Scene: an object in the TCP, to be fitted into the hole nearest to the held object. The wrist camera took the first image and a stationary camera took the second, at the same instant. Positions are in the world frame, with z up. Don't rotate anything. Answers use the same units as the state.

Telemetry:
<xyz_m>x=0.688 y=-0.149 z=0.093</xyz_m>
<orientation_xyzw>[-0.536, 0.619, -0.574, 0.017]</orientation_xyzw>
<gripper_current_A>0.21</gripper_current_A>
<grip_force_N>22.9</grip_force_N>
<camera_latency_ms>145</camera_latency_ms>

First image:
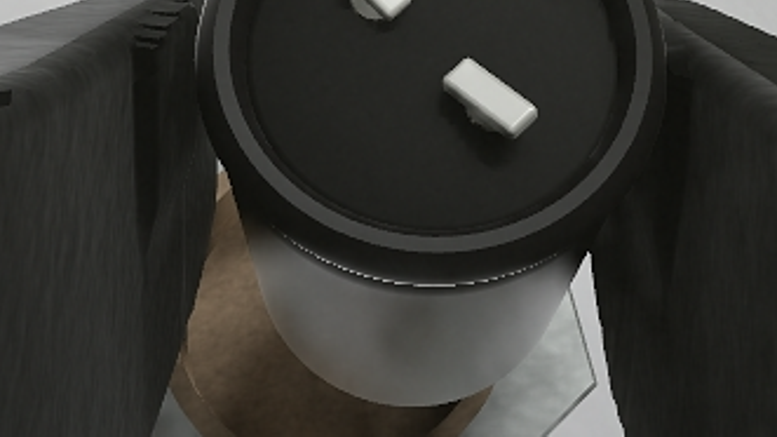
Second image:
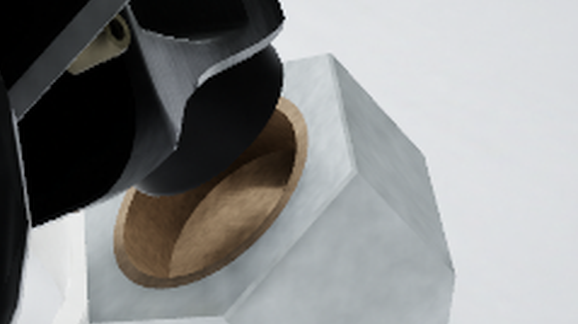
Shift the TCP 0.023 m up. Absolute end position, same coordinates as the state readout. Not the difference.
x=0.688 y=-0.149 z=0.116
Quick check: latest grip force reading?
22.9 N
